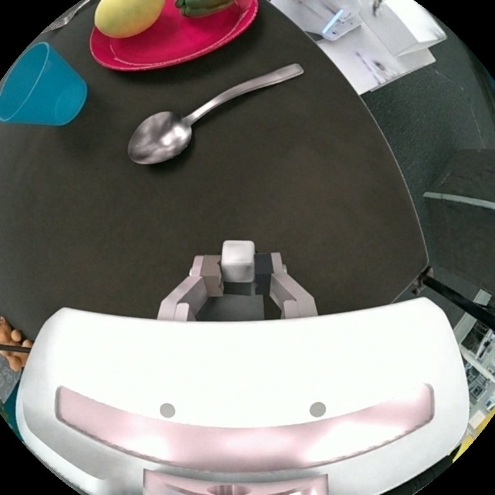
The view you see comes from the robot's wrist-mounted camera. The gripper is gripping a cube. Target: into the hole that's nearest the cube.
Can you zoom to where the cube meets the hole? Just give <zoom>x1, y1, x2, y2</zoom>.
<zoom>190, 220, 290, 320</zoom>
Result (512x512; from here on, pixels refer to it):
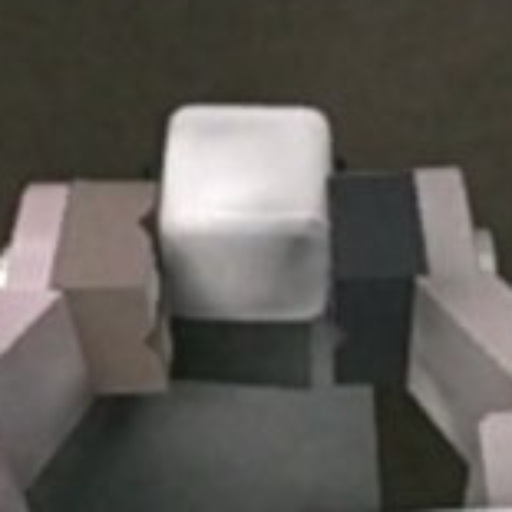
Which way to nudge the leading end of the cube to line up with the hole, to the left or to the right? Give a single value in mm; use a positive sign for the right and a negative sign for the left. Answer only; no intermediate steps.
0.2
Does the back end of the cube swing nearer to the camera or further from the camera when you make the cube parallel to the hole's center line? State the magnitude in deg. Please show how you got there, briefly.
If it were straight, the cube would be seen about 37° from end-on
It's seen about 38° from end-on
Its back end leans 38 - 37 = 1° further from the camera, so its leading end points nearer to the camera
Final answer: 1° nearer
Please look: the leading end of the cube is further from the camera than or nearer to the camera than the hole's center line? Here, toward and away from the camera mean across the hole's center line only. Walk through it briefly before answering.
Leading end at (247, 263), hole at (238, 307)
Gap along the axis ≈ 12.0 mm
Pushed straight in, it lands at (234, 316)
Its miss has a component of 10.4 px nearer to the camera
Scale that way ≈ 6.27 px/mm
Offset = 10.4 / 6.27 = 1.7 mm
Final answer: Nearer
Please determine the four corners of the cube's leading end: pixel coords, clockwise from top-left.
(178, 206), (318, 208), (322, 326), (169, 323)
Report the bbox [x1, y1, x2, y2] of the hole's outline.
[143, 227, 329, 392]
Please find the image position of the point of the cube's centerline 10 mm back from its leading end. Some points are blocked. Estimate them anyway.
(247, 209)
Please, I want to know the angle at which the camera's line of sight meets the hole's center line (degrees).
34
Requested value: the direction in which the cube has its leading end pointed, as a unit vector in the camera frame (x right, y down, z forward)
[-0.04, 0.71, 0.71]
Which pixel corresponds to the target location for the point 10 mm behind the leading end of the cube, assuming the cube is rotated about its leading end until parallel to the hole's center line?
(259, 213)
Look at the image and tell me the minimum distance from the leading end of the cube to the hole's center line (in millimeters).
1.7
